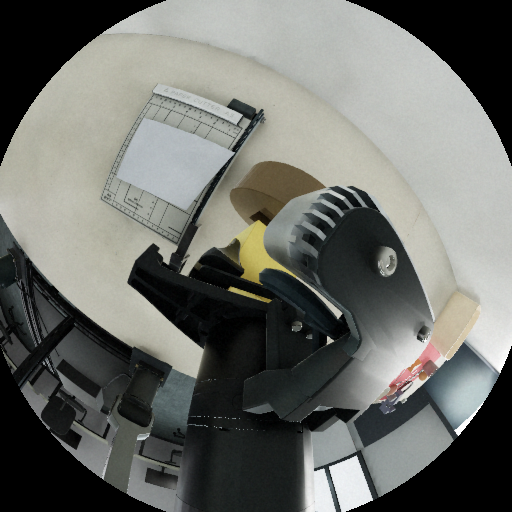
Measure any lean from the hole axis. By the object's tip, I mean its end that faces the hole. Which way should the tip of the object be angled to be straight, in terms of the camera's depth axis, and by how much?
Toward the camera, 20°
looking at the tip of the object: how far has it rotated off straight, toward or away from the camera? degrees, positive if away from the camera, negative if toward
+20°
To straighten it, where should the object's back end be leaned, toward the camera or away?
It should be leaned away from the camera.
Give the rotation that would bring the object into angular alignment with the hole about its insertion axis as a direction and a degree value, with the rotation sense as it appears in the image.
anticlockwise 3 deg
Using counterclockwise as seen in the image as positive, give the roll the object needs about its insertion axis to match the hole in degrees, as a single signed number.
3
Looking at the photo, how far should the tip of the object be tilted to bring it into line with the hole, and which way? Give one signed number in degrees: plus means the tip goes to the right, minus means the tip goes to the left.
8°
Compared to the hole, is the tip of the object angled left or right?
Left.
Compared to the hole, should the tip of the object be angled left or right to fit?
Right.
